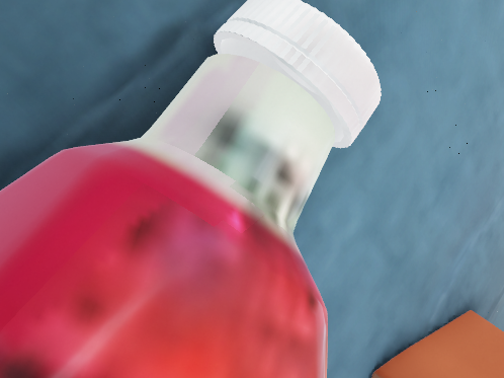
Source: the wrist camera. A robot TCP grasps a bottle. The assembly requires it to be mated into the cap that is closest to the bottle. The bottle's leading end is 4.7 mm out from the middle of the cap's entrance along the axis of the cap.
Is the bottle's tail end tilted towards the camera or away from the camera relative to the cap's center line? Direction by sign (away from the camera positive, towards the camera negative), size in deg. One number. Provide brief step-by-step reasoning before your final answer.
If it were straight, the bottle would be seen about 77° from end-on
It's seen about 67° from end-on
Its tail end leans 77 - 67 = 10° towards the camera, so its leading end points away from the camera
Answer: -10
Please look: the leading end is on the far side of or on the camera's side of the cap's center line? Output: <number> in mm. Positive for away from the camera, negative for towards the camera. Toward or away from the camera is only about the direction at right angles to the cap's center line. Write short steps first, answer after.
Leading end at (266, 105), cap at (279, 93)
Gap along the axis ≈ 4.7 mm
Pushed straight in, it lands at (280, 90)
Its miss has a component of 2.7 px towards the camera
Scale that way ≈ 1.25 px/mm
Offset = 2.7 / 1.25 = 2.2 mm
Answer: -2.2
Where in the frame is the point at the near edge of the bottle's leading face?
(288, 76)
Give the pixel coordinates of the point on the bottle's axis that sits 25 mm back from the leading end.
(202, 207)
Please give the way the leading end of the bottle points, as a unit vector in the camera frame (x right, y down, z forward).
[0.49, -0.77, 0.41]
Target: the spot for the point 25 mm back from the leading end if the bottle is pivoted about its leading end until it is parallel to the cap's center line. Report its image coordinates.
(189, 197)
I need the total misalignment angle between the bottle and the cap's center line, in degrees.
12
